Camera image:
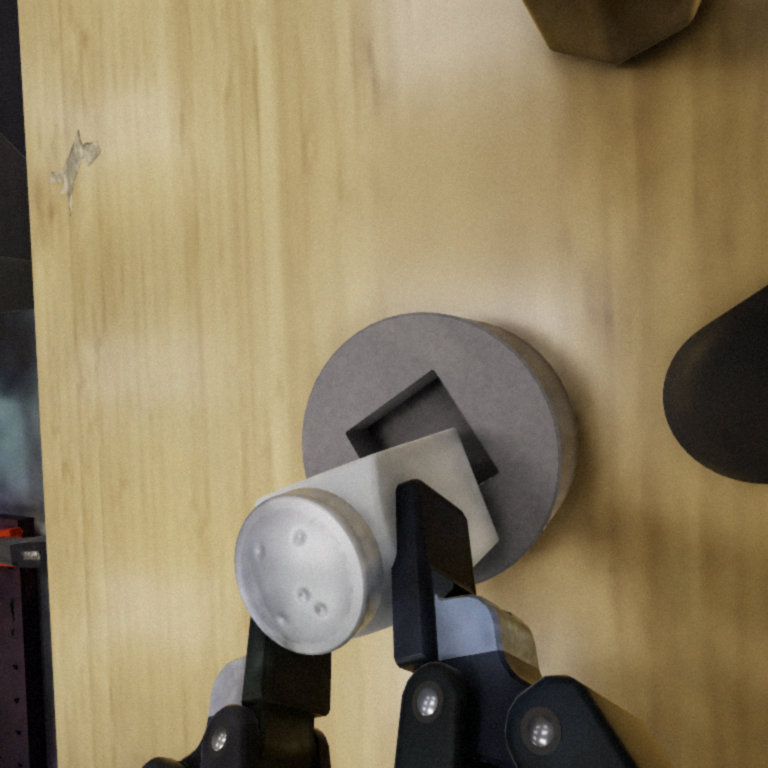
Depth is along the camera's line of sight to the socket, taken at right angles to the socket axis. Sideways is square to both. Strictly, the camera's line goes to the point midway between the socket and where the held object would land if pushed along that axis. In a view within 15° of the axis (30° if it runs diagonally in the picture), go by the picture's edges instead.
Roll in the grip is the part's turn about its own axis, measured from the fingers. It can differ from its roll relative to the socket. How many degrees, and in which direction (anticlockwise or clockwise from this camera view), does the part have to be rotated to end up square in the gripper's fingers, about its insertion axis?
2°, anticlockwise
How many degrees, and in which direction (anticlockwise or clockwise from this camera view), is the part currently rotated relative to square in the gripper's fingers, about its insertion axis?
2°, clockwise
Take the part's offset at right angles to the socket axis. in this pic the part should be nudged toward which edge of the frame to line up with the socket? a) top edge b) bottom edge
a
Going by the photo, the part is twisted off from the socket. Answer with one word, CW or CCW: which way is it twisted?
CW
